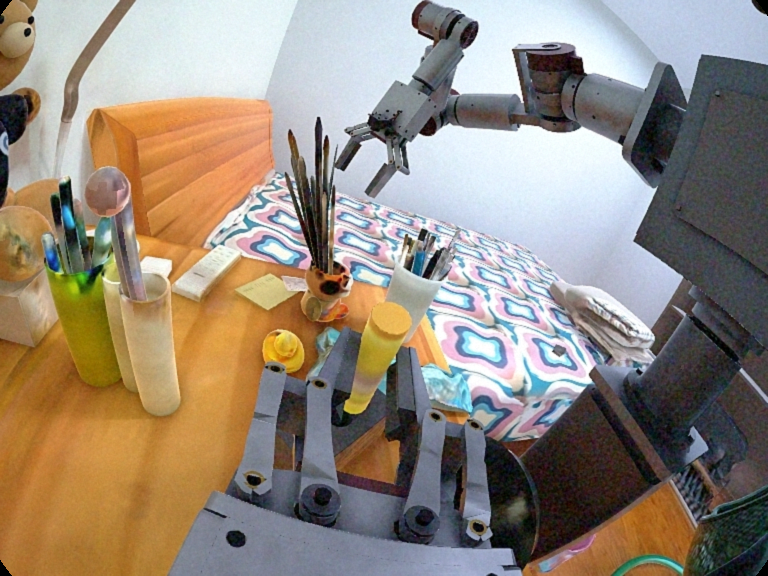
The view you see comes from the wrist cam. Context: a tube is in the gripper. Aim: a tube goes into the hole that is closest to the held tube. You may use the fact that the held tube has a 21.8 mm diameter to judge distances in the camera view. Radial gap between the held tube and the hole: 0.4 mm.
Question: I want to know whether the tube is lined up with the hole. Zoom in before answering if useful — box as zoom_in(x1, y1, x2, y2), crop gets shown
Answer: zoom_in(300, 300, 460, 460)
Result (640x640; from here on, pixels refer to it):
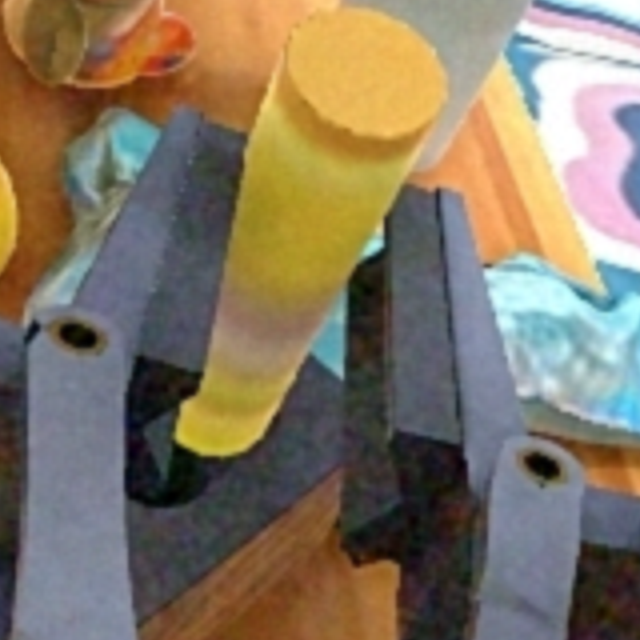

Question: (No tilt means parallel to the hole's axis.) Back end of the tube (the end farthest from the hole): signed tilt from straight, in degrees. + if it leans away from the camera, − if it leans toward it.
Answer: -15°

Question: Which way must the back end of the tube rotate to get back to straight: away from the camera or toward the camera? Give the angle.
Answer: Away from the camera, 15°

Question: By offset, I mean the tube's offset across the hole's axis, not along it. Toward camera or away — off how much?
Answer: 4.3 mm away from the camera.

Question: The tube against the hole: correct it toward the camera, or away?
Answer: toward the camera
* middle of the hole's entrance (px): (154, 461)
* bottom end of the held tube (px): (212, 404)
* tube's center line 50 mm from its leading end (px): (272, 276)
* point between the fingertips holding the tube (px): (299, 213)
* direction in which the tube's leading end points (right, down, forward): [-0.27, 0.69, 0.67]
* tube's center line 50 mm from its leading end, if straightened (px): (291, 220)
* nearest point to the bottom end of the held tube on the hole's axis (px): (176, 407)
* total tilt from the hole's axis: 15°
